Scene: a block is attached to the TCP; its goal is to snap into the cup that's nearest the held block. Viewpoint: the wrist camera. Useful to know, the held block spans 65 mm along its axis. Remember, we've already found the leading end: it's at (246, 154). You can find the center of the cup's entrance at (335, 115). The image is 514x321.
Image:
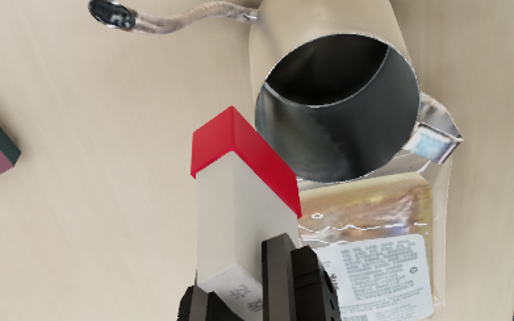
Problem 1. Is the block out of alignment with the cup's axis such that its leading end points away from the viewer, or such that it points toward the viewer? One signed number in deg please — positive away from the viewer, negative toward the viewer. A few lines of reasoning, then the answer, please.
Leading end at (246, 154)
50 mm back along its center line: (252, 262)
If it were straight, that would be at (240, 246)
The difference has a component of 18.2 px away from the viewer
At about 2.68 px/mm, that's 18.2 / 2.68 = 6.8 mm
Its rear end leans asin(6.8 / 50) = 8° that way, so its leading end points toward the viewer
Answer: -8
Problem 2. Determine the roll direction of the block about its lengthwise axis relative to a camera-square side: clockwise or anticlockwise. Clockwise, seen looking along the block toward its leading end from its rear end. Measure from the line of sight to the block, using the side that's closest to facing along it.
Anticlockwise
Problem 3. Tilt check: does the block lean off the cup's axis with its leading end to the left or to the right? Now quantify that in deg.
Left, 3°
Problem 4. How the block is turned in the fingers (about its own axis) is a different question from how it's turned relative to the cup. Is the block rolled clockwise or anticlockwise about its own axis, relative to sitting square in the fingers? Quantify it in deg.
Anticlockwise, 11°
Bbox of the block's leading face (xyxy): [191, 104, 297, 197]
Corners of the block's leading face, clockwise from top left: (191, 132), (232, 104), (297, 175), (257, 197)
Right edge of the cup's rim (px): (419, 105)
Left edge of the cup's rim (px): (256, 124)
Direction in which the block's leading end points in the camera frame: [0.00, -0.74, 0.67]
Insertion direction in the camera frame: [0.07, -0.65, 0.76]
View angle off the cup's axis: 27°
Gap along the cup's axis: 30.1 mm
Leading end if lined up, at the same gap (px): (344, 155)
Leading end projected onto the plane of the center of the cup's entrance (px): (248, 115)
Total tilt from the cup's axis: 8°
